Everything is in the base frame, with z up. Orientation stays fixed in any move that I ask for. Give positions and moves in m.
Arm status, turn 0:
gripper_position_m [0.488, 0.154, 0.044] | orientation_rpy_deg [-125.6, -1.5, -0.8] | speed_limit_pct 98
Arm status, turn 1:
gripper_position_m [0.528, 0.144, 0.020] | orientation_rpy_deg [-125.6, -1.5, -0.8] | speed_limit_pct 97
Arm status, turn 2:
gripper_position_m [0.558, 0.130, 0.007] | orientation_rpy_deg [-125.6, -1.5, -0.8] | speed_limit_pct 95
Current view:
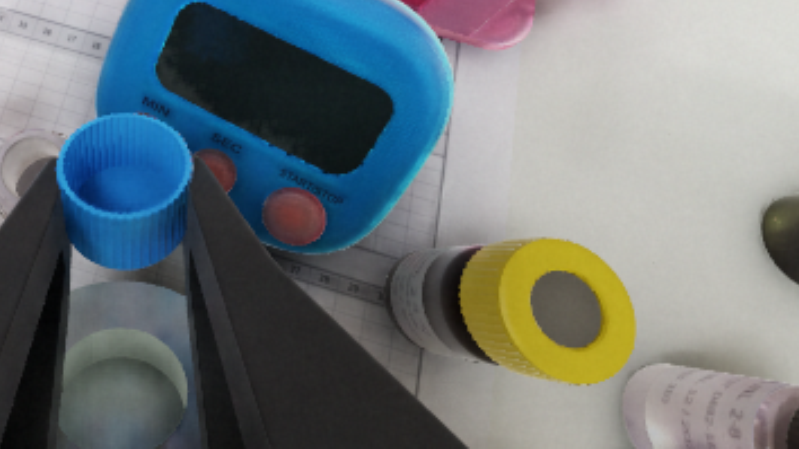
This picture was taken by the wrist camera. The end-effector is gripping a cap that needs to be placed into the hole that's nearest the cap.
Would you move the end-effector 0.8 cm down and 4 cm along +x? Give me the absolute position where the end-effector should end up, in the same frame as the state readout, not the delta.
[0.598, 0.130, -0.001]
